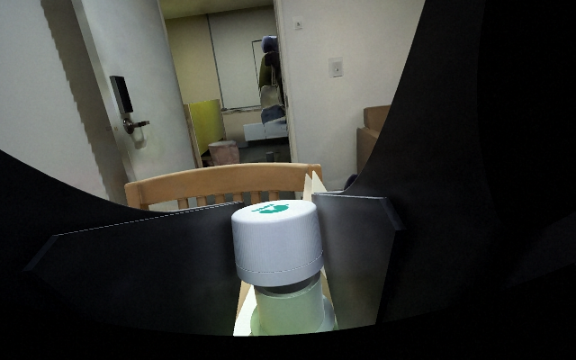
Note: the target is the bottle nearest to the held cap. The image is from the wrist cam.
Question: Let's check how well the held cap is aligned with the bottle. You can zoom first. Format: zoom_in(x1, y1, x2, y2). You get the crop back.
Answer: zoom_in(230, 170, 380, 320)
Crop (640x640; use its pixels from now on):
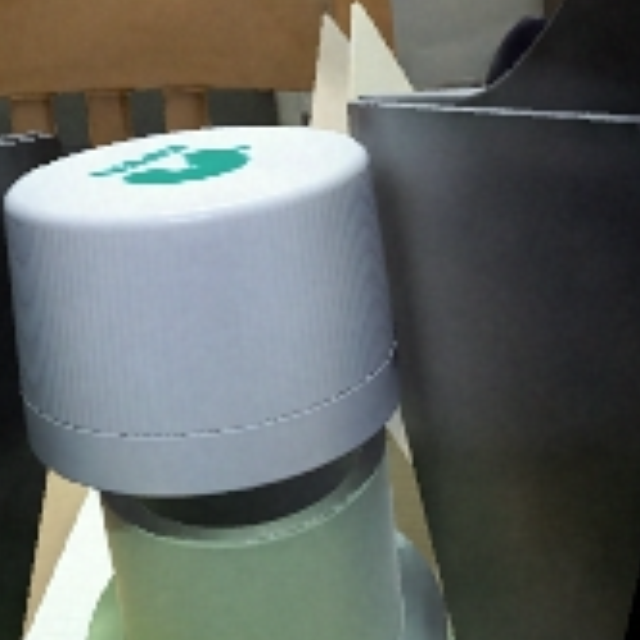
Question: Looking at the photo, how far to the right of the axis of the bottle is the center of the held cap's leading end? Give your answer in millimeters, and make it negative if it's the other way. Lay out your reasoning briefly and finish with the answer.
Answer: Bottom at (215, 402), bottle at (239, 438)
Gap along the axis ≈ 5.1 mm
Pushed straight on, it lands at (223, 452)
Its miss has a component of 18.1 px to the left
Scale that way ≈ 11.73 px/mm
Offset = 18.1 / 11.73 = 1.5 mm
Answer: -1.5
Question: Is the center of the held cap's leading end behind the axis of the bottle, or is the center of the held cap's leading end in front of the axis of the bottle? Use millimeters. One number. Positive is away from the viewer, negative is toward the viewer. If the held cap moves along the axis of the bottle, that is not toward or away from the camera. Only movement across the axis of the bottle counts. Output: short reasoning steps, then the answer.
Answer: Bottom at (215, 402), bottle at (239, 438)
Gap along the axis ≈ 5.1 mm
Pushed straight on, it lands at (223, 452)
Its miss has a component of 11.5 px toward the viewer
Scale that way ≈ 7.45 px/mm
Offset = 11.5 / 7.45 = 1.5 mm
Answer: -1.5
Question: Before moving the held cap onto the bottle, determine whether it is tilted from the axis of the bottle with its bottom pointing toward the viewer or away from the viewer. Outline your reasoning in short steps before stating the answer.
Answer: Bottom at (215, 402)
20 mm back along its center line: (186, 170)
If it were straight, that would be at (184, 186)
The difference has a component of 20.3 px away from the viewer
At about 5.23 px/mm, that's 20.3 / 5.23 = 3.9 mm
Its back end leans asin(3.9 / 20) = 11° that way, so its bottom points toward the viewer
Answer: Toward
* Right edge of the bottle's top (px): (384, 415)
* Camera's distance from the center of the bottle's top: 10.6 cm
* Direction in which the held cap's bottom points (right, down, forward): [0.12, 0.99, 0.12]
